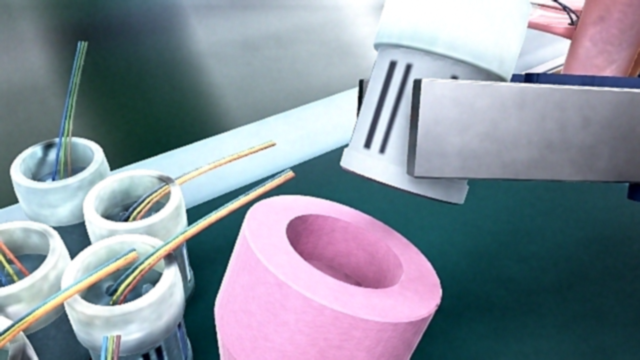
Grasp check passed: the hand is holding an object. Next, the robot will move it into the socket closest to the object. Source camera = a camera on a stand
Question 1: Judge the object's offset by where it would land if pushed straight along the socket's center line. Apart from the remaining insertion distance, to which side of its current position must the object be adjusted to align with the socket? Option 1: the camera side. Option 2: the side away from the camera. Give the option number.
1

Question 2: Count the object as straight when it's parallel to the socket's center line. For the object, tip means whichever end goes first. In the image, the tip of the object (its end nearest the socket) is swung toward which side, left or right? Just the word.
right

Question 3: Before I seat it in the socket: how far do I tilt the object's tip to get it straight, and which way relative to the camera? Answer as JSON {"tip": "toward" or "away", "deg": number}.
{"tip": "away", "deg": 14}

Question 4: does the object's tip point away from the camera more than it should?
no

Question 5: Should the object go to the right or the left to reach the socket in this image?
The left

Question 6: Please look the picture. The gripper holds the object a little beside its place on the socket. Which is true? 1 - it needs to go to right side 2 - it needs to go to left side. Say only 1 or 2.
2
